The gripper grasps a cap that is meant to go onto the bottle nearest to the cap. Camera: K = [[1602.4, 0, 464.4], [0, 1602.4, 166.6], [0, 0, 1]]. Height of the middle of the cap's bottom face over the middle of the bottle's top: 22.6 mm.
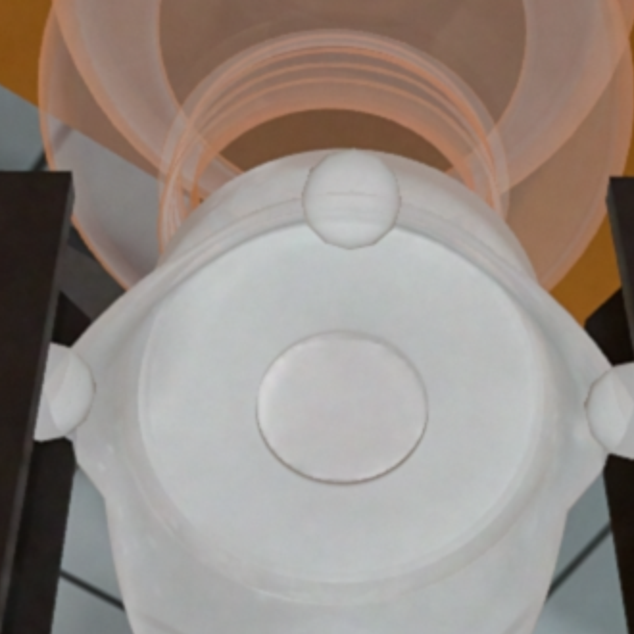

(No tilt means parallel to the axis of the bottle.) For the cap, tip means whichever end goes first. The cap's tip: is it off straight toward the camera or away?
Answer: Away, by 9°.
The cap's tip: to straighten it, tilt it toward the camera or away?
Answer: Toward, by 9°.
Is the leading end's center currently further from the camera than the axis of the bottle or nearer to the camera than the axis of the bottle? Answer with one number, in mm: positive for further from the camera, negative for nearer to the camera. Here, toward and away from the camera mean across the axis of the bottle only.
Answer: -2.0
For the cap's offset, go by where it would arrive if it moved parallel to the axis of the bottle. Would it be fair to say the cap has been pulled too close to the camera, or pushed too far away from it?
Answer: pulled
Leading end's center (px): [345, 341]
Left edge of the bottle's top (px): [157, 236]
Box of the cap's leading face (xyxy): [141, 148, 545, 520]
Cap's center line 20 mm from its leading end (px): [341, 437]
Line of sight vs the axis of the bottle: 29 degrees
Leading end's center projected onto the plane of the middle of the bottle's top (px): [349, 229]
